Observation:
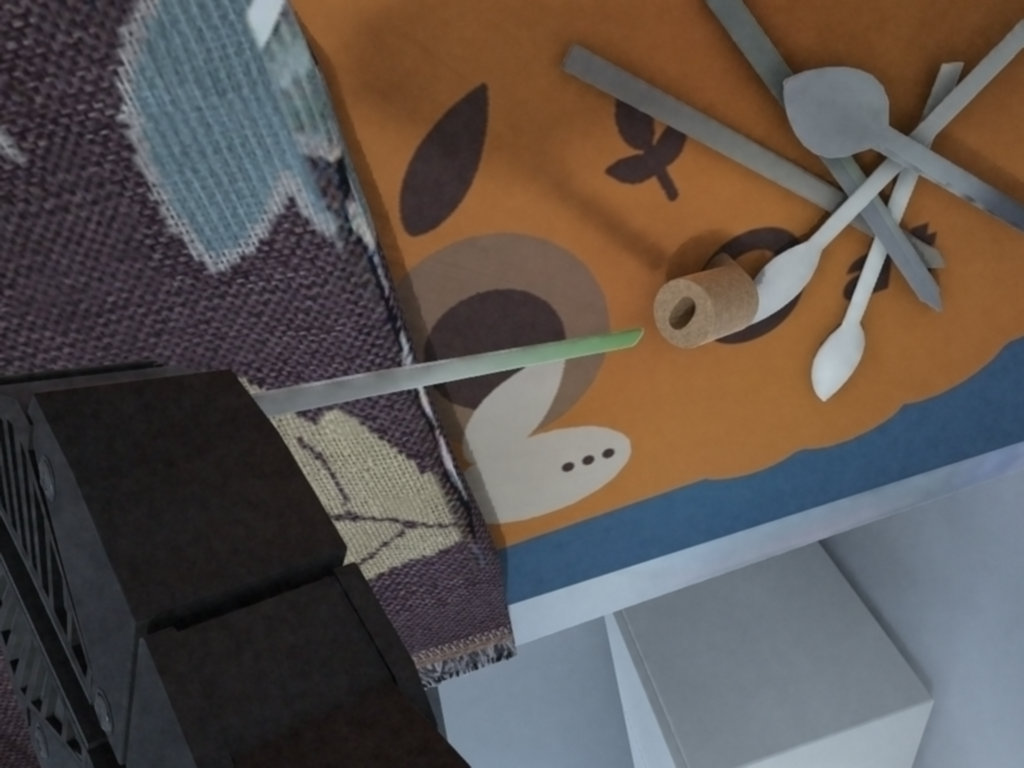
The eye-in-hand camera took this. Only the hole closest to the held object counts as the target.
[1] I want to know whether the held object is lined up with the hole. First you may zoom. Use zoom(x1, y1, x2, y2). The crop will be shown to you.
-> zoom(580, 260, 770, 450)
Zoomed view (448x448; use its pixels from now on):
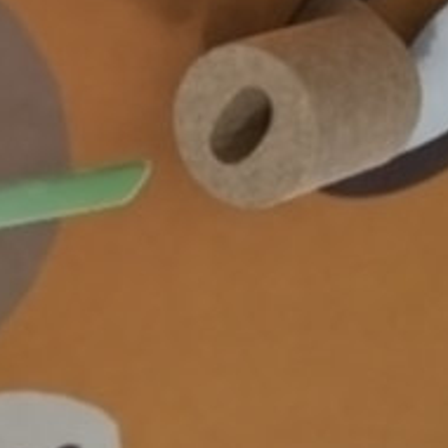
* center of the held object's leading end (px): (134, 182)
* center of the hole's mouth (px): (241, 126)
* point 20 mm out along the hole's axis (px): (163, 151)
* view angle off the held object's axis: 33°
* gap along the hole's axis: 22.3 mm
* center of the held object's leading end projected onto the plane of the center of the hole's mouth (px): (221, 154)
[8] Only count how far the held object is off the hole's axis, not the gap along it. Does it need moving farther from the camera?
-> No.
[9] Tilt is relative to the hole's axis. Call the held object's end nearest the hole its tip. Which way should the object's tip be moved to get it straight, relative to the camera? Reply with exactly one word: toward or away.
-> toward
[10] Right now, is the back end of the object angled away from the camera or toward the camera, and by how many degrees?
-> Toward the camera, 6 degrees
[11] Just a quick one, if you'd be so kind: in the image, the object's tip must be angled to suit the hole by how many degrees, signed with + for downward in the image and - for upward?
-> -4°
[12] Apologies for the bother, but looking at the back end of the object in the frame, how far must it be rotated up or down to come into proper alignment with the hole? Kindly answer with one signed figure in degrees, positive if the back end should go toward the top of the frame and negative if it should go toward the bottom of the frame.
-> -4°
